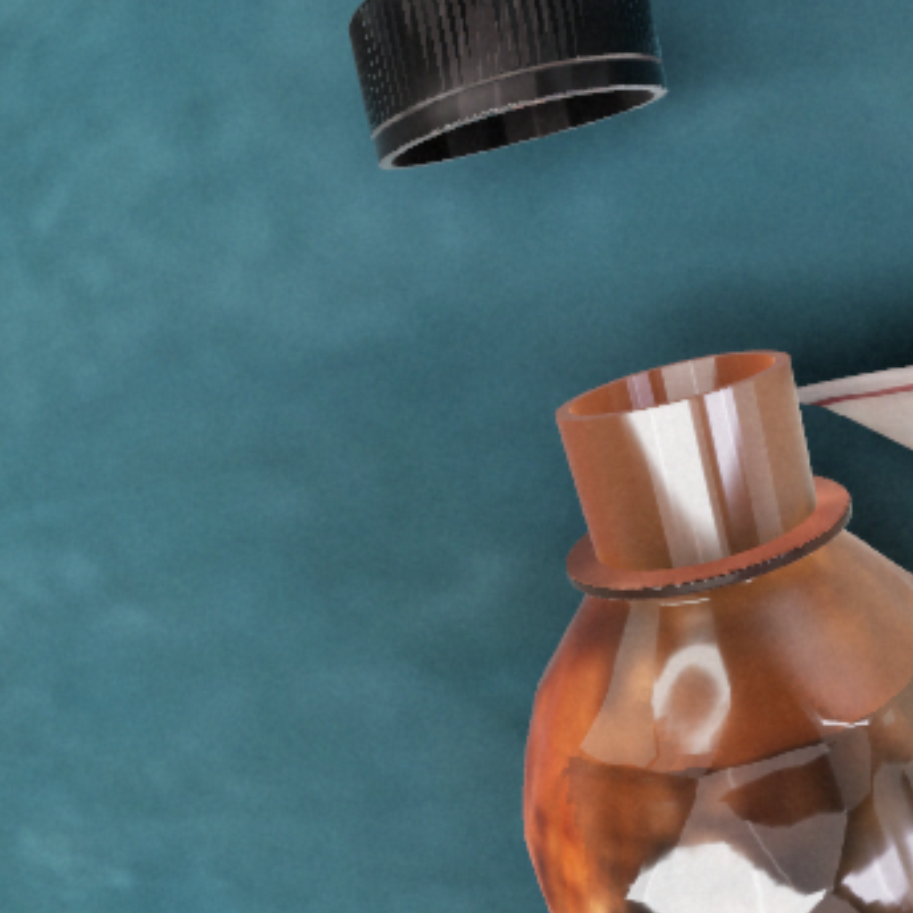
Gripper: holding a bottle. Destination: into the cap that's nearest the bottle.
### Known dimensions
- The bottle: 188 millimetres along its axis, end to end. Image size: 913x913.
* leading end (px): (671, 381)
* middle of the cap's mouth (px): (522, 126)
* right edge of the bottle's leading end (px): (787, 353)
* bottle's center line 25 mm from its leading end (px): (722, 590)
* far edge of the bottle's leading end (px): (662, 365)
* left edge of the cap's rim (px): (393, 166)
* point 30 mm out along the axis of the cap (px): (585, 387)

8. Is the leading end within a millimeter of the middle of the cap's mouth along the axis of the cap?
no
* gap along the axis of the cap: 31.0 mm
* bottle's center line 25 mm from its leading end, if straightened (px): (718, 590)
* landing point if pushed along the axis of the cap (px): (610, 98)

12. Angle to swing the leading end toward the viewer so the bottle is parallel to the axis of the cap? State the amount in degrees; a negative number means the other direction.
0

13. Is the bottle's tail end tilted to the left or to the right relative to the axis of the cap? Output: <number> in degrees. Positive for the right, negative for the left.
1

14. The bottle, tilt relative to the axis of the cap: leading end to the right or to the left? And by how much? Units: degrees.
1° left

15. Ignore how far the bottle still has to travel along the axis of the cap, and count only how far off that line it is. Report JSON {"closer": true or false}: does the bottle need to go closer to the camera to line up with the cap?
{"closer": false}
